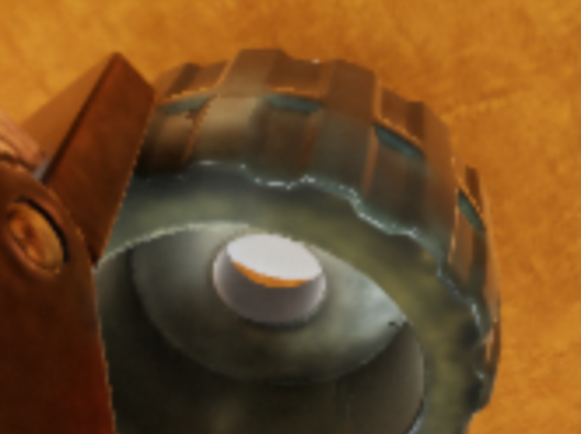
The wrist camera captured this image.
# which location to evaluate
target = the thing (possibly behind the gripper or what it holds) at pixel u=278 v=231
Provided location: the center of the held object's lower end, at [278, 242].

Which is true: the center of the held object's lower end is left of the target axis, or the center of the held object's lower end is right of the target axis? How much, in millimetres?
Right, 0.5 mm
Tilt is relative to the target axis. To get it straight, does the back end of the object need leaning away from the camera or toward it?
Away from the camera
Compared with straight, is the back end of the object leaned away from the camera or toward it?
Toward the camera
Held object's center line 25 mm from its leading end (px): [247, 352]
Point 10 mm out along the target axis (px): [266, 271]
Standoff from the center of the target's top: 2.3 mm
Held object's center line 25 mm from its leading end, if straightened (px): [242, 359]
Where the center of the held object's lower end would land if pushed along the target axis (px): [281, 233]
